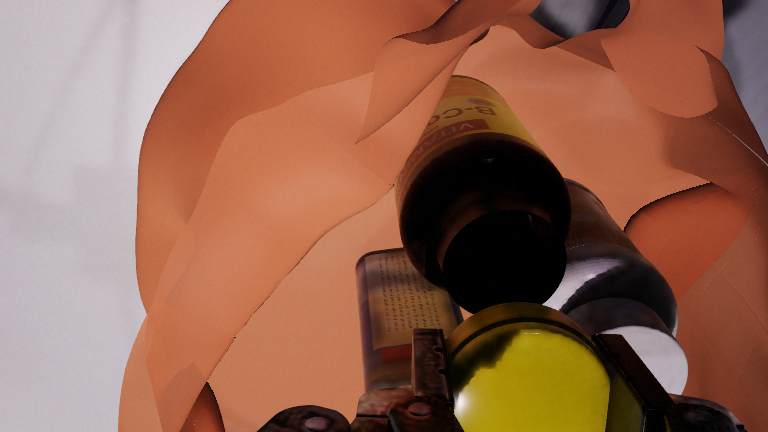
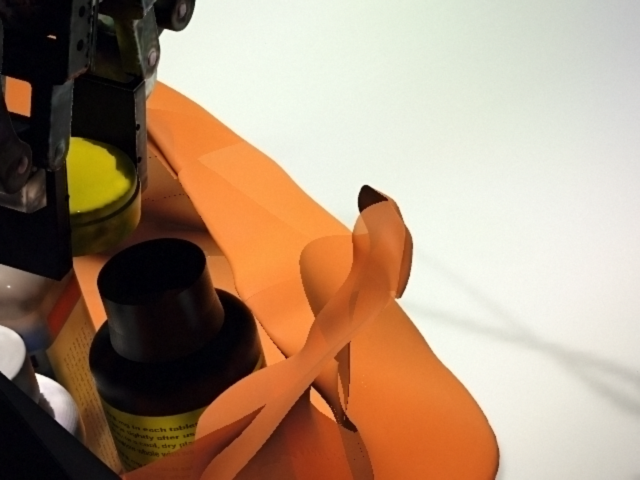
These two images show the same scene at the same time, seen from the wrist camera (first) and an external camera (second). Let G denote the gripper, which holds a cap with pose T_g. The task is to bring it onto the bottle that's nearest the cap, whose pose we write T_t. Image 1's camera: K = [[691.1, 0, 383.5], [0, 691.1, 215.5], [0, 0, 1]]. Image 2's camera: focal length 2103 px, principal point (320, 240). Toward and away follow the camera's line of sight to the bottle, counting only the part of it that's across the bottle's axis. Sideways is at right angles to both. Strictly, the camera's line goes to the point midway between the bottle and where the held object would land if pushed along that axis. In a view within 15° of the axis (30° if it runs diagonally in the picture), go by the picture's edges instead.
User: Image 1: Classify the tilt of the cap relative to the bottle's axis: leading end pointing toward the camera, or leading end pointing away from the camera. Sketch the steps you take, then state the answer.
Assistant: If it were straight, the cap would be seen about 40° from end-on
It's seen about 29° from end-on
Its rear end leans 40 - 29 = 11° toward the camera, so its leading end points away from the camera
Final answer: Away
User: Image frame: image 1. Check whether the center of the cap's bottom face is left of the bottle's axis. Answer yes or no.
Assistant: Yes
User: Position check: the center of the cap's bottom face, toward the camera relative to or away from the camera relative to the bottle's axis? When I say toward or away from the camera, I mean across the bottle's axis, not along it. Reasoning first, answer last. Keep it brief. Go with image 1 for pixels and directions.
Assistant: Image 1: leading end at (516, 379), bottle at (504, 266)
Image 2: leading end at (69, 215), bottle at (151, 271)
Let g be the gap along the axis, d the offset away from image 1's camera, and s the offset to the right in image 1
s ≈ -7.2 mm
In image 1 it looks 26.1 mm out along the axis: 0.52 g + 0.85 d + 0.03 s = 26.1
In image 2 it looks 21.3 mm out along the axis: 0.83 g + 0.14 d - 0.54 s = 21.3
Solving: g = 17.6 mm, d = 20.2 mm
Final answer: Away
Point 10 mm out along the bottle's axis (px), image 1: (513, 286)
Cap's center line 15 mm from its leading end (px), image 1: (527, 411)
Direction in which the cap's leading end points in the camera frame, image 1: [0.02, -0.25, 0.97]
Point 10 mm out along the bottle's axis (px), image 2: (142, 242)
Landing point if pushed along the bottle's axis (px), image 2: (85, 265)
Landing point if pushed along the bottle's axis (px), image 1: (501, 337)
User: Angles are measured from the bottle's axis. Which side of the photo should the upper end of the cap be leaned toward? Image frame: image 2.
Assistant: The left.
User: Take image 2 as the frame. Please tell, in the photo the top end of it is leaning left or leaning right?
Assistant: right
